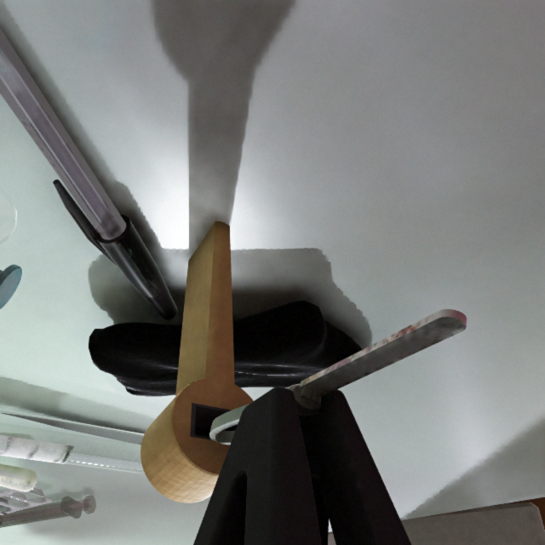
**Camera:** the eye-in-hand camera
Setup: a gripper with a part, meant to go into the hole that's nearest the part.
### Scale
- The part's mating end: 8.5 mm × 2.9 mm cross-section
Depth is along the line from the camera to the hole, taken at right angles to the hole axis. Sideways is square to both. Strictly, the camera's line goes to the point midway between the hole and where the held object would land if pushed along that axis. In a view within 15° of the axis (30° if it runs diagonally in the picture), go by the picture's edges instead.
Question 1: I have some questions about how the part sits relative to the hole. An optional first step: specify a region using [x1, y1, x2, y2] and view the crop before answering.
[130, 390, 260, 520]
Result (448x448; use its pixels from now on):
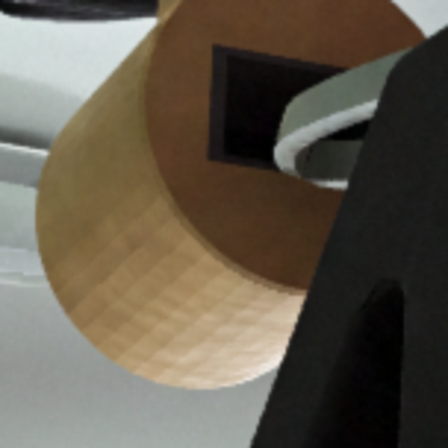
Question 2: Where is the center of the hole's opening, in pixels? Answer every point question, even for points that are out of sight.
(309, 118)
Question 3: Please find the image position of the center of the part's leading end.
(307, 158)
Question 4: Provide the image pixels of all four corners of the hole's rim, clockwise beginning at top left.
(227, 55), (391, 85), (392, 181), (223, 153)
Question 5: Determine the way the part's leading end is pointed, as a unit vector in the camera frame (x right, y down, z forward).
[-0.45, 0.39, 0.80]
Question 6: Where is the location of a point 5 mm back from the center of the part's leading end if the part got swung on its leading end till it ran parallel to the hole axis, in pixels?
(338, 132)
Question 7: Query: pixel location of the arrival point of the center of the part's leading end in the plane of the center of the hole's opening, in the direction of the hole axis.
(274, 187)
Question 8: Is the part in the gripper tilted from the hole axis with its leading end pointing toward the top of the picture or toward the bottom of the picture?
Up
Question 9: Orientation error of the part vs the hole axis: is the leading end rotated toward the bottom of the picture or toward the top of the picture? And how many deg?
6 degrees up
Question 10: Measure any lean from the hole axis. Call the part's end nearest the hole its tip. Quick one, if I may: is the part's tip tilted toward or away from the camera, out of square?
Away
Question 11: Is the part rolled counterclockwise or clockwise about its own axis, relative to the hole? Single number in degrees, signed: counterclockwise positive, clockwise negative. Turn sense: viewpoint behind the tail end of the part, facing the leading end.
-12
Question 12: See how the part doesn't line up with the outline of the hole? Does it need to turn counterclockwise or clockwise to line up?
counterclockwise
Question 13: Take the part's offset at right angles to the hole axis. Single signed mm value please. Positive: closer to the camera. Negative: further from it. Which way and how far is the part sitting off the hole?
5.9
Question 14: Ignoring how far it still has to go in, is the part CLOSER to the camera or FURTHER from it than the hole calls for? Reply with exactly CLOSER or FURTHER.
CLOSER
